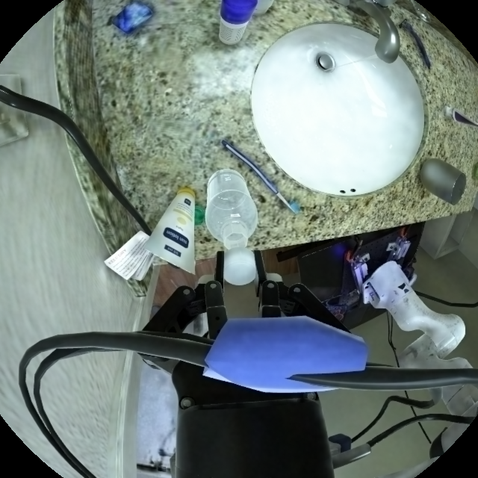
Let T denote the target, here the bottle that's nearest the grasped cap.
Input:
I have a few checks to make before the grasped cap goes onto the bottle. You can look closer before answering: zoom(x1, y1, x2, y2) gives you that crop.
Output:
zoom(190, 220, 290, 320)
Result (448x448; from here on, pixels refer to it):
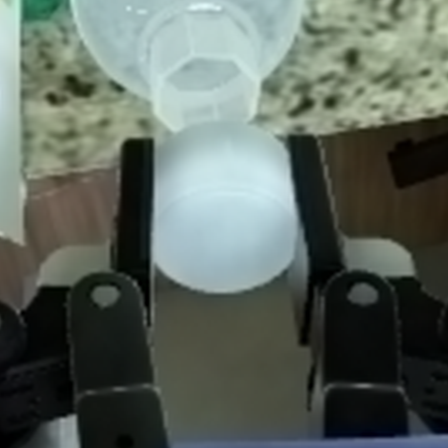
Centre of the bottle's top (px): (207, 98)
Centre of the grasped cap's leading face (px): (220, 177)
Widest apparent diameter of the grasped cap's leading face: 146 px
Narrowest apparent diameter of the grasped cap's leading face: 110 px
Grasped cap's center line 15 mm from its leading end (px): (223, 231)
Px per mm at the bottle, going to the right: 4.8
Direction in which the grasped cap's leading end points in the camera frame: [-0.04, -0.59, 0.81]
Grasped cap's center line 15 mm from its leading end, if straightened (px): (230, 229)
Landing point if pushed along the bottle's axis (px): (210, 120)
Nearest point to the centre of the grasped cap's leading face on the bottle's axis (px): (217, 153)

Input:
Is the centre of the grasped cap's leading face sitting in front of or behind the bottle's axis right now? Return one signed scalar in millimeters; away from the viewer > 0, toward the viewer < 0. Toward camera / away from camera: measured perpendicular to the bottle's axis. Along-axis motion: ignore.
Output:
6.0

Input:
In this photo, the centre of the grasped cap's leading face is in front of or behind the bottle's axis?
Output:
Behind
